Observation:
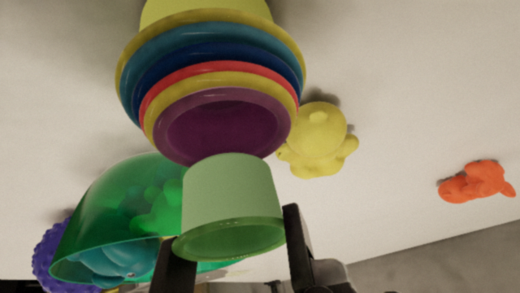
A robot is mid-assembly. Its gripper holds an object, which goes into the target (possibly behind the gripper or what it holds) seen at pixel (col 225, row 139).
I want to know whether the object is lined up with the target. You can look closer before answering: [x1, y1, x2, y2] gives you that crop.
[60, 20, 290, 250]
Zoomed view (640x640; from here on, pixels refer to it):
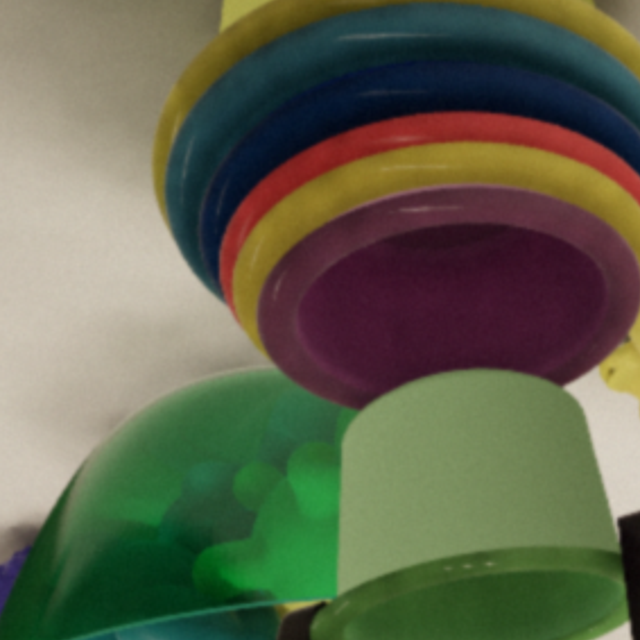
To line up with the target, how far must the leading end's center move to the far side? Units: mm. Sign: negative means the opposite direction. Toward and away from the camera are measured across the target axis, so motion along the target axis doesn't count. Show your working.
Leading end at [465, 428], target at [459, 331]
Gap along the axis ≈ 1.6 mm
Pushed straight in, it lands at [464, 421]
Its miss has a component of 88.5 px to the far side
Scale that way ≈ 2.94 px/mm
Offset = 88.5 / 2.94 = 30.1 mm
So: -30.1
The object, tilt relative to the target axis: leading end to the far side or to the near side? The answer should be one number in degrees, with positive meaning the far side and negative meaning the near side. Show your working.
If it were straight, the object would be seen about 63° from end-on
It's seen about 60° from end-on
Its rear end leans 63 - 60 = 3° to the near side, so its leading end points to the far side
So: 3
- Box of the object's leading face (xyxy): [347, 363, 578, 481]
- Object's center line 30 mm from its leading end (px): [484, 586]
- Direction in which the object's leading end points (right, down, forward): [-0.16, -0.81, 0.56]
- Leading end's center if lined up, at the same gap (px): [460, 340]
